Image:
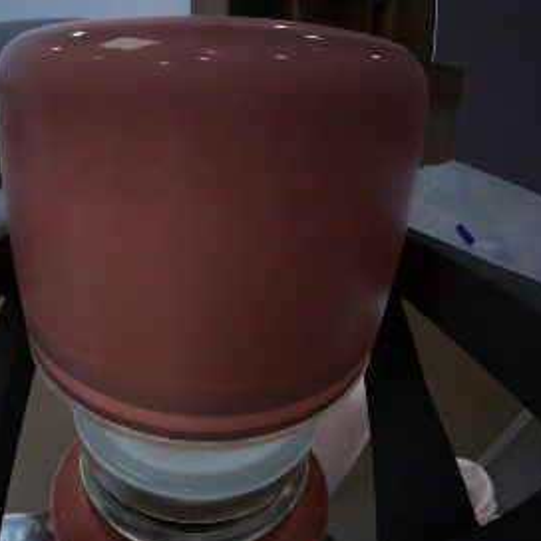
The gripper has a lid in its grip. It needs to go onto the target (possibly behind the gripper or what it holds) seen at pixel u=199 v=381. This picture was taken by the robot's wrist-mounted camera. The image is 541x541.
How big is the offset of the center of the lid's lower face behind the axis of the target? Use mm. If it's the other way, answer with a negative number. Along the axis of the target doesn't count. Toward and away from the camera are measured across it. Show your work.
Leading end at (201, 308), target at (199, 381)
Gap along the axis ≈ 15.5 mm
Pushed straight on, it lands at (197, 366)
Its miss has a component of 15.1 px away from the viewer
Scale that way ≈ 3.44 px/mm
Offset = 15.1 / 3.44 = 4.4 mm
=> 4.4
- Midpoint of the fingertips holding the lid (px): (204, 240)
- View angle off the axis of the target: 43°
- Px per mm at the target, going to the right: 5.0
